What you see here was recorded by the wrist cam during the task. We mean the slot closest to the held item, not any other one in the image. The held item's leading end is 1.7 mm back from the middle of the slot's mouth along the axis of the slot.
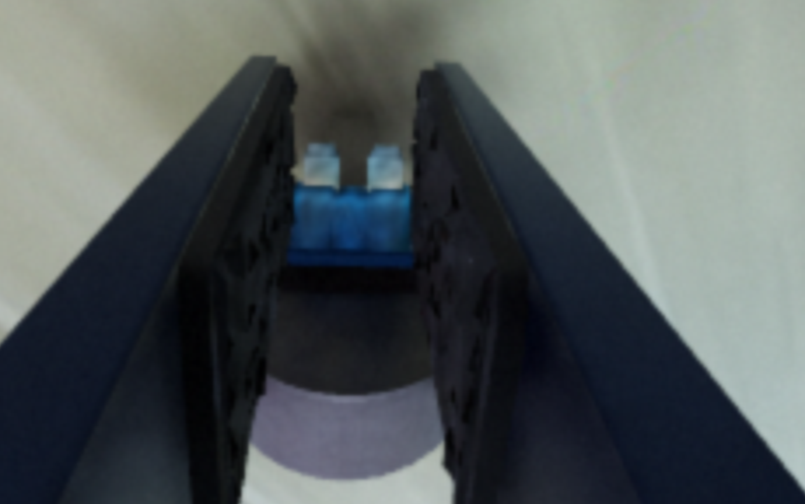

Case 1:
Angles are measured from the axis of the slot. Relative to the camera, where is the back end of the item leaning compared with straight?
Away from the camera
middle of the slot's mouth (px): (352, 264)
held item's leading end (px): (351, 256)
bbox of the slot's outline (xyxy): [268, 237, 434, 293]
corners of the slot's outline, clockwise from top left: (276, 237), (427, 239), (434, 293), (268, 292)
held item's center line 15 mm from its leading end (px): (353, 168)
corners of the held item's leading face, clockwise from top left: (291, 245), (411, 249), (413, 268), (287, 265)
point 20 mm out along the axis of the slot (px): (355, 164)
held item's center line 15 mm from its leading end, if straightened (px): (353, 182)
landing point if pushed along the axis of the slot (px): (350, 264)
